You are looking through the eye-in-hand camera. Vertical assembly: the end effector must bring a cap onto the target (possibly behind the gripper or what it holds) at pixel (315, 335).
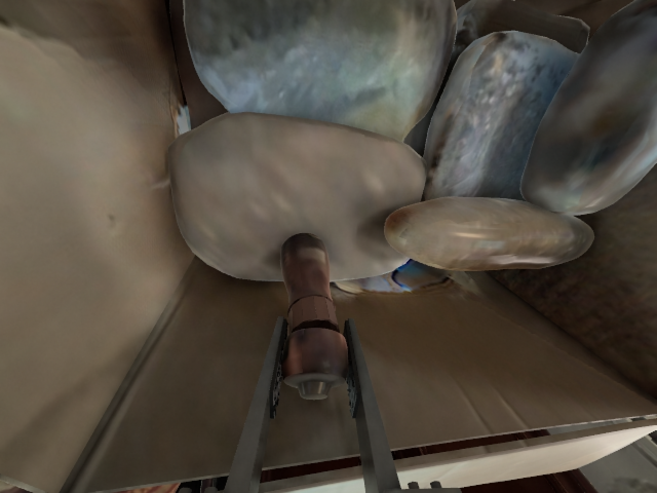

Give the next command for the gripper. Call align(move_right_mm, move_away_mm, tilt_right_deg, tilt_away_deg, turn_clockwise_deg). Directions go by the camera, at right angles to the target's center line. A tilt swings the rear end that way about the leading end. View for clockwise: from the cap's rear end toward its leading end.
align(0.1, 2.3, 10, -12, 0)
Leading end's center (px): (315, 341)
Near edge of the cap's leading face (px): (312, 327)
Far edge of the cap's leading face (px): (318, 352)
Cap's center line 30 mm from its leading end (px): (314, 395)
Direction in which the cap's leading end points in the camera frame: [-0.01, -0.70, 0.71]
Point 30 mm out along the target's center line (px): (321, 381)
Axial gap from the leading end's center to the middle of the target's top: 5.9 mm
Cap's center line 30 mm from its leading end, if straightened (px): (322, 390)
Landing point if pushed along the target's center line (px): (314, 333)
